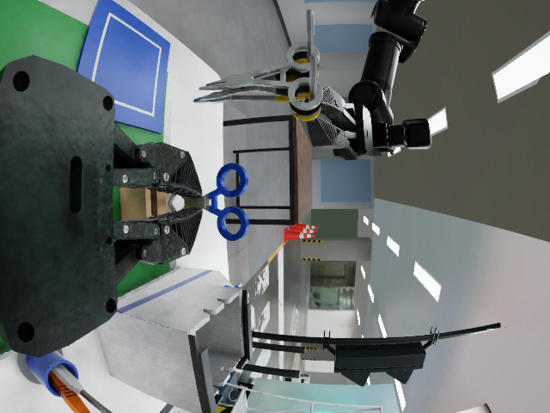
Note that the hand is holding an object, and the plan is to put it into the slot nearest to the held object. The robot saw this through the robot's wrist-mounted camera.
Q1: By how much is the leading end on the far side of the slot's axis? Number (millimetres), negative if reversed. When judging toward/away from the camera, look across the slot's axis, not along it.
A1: +18.6
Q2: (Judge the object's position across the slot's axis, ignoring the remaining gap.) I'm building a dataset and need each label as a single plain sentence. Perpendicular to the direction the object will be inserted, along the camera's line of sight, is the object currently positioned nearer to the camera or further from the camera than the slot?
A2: It is positioned further from the camera.
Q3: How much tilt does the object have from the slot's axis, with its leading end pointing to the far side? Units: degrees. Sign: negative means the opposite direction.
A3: +6
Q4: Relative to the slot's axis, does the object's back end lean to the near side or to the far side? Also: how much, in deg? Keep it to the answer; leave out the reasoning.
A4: 6° to the near side
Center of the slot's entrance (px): (154, 200)
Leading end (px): (169, 203)
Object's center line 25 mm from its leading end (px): (189, 202)
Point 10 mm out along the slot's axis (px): (162, 200)
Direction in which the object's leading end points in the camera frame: [-0.94, 0.01, 0.33]
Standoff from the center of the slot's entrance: 2.7 mm
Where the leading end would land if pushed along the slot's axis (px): (166, 203)
